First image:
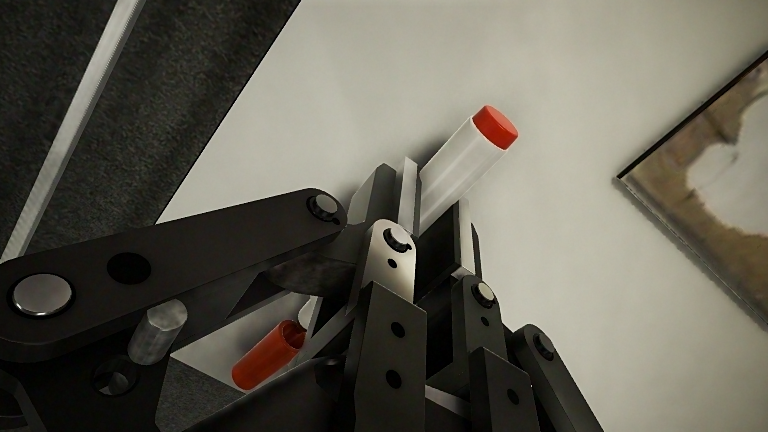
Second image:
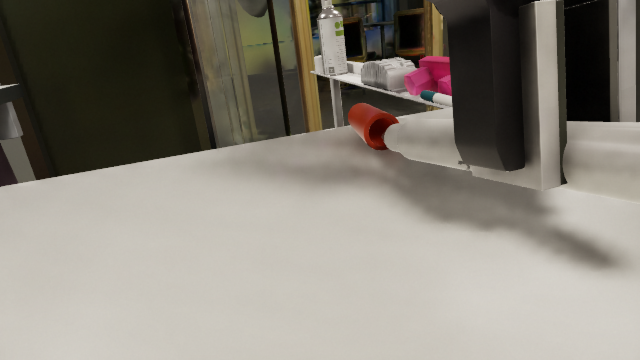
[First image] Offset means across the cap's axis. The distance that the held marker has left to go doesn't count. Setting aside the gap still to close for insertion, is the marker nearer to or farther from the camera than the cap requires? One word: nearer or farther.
farther
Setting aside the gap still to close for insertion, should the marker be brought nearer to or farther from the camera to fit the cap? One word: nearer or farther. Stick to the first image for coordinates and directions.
nearer
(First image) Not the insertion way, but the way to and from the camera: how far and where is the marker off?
1.5 mm too far from the camera
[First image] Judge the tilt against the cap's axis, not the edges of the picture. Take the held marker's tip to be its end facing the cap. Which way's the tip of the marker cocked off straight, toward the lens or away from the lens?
Away
